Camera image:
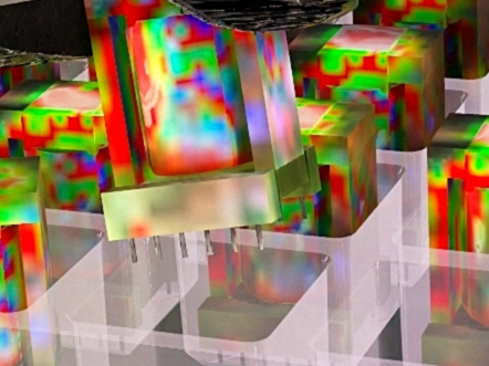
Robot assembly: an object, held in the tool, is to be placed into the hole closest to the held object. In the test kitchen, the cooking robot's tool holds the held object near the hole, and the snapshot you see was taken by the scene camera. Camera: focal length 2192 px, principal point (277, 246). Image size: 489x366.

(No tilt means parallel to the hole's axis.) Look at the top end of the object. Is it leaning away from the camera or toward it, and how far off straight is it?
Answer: Away from the camera, 14.6 degrees
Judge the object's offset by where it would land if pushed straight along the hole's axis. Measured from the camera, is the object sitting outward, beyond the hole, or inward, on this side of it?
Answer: Outward
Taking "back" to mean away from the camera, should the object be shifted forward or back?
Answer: forward
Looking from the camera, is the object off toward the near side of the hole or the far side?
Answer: Far side
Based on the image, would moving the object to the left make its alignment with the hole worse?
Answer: No
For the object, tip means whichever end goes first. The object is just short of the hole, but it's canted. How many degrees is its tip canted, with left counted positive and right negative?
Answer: -5.4°
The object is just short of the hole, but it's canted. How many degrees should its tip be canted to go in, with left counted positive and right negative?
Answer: +5.4°
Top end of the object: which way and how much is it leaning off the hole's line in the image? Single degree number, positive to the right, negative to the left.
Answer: -5.4°
